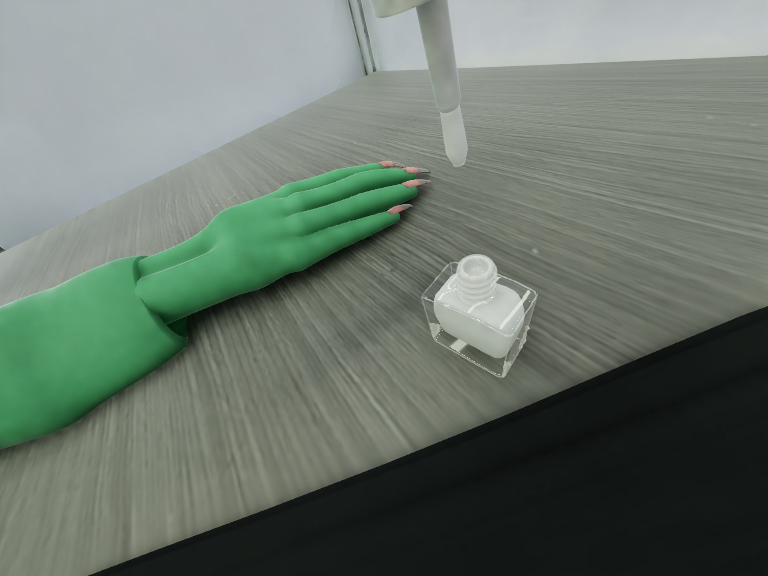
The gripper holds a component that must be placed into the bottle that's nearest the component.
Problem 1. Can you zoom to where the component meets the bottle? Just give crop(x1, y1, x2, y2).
crop(290, 0, 690, 400)
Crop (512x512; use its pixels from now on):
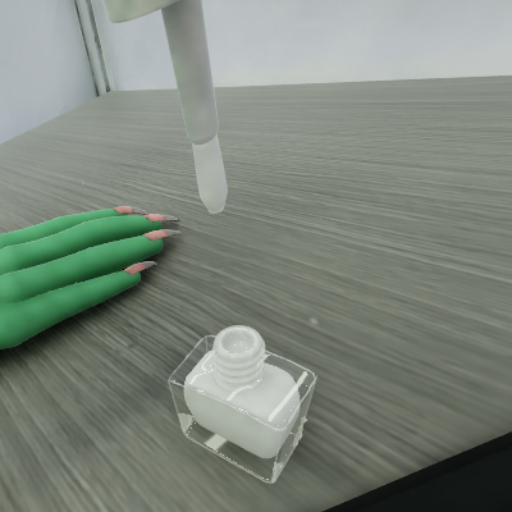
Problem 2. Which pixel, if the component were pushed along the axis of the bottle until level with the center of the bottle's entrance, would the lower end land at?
(223, 341)
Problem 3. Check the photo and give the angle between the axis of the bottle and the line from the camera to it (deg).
45°
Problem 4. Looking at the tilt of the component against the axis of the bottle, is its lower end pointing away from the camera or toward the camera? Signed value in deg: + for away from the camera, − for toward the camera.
8
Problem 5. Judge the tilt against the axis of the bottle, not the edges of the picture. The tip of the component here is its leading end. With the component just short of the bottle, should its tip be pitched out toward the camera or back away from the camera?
Out toward the camera
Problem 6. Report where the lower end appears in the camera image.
(216, 209)
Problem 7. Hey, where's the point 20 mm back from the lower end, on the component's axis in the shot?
(191, 63)
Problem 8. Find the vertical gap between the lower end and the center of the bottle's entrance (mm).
31.3 mm
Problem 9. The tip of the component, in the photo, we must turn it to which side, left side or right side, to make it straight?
left
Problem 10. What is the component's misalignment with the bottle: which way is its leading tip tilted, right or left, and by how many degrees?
Right, 6 degrees
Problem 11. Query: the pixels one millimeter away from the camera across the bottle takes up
3.1
